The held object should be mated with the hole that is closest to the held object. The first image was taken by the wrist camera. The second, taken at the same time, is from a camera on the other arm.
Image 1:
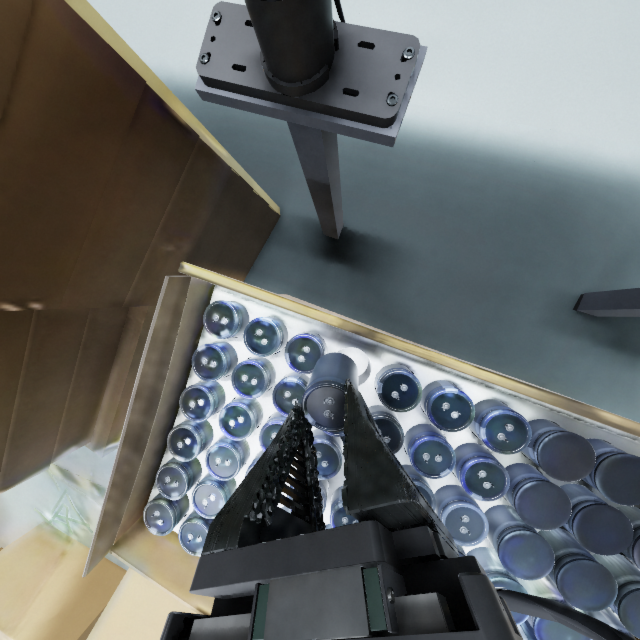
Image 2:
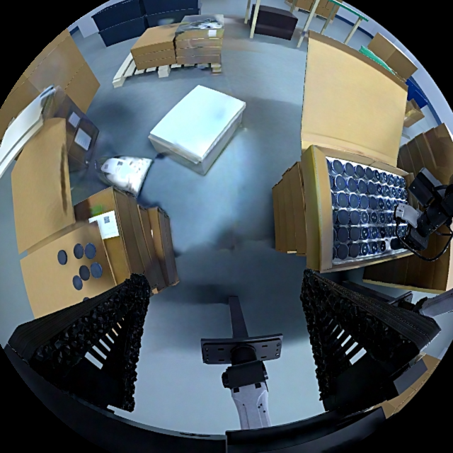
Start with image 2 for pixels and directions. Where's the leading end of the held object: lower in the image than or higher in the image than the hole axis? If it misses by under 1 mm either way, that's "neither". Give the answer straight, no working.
higher
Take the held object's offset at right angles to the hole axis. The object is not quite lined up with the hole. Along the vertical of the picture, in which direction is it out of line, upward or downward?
Upward
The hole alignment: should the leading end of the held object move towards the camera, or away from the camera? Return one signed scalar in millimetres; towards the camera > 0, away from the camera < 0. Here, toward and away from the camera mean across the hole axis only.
12
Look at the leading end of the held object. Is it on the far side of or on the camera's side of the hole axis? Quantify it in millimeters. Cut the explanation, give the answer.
far side, 12 mm
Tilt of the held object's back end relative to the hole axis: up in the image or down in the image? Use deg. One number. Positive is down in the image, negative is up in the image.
-12.9
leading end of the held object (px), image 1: (336, 372)
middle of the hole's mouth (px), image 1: (351, 367)
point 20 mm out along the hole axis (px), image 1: (351, 372)
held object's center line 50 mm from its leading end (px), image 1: (328, 408)
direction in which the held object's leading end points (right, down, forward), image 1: [0.17, -0.25, 0.95]
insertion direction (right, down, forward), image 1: [0.14, -0.02, 0.99]
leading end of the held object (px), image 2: (394, 244)
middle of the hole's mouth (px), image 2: (386, 245)
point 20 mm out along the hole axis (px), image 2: (390, 245)
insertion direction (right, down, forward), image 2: [-0.03, 0.03, 1.00]
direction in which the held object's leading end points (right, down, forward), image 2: [0.03, 0.26, 0.97]
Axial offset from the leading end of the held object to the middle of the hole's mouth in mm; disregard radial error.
Can't tell exactly at this size: roughly 8 to 75 mm. A closer look would help.
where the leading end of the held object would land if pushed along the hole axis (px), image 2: (388, 244)
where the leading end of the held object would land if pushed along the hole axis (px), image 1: (337, 365)
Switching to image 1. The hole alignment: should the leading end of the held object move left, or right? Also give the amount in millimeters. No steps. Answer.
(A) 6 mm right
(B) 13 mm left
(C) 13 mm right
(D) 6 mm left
C
